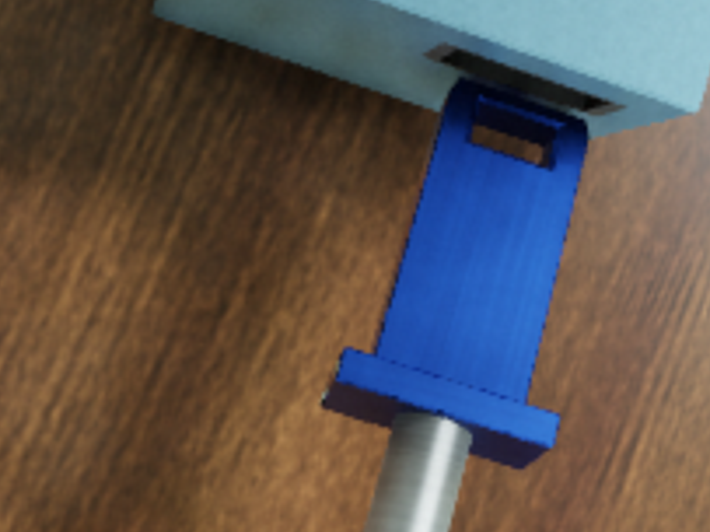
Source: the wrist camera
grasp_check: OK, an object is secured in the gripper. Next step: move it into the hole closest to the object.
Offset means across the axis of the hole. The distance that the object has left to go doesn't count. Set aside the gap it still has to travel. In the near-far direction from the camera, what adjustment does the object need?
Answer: Move it nearer the camera.

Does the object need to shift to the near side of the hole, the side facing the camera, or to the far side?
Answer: near

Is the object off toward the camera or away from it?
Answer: away

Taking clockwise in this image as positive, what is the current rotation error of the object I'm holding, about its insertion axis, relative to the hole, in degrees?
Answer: -7°

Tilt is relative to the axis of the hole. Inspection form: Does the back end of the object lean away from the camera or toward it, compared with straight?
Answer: The back end leans 18° toward the camera.
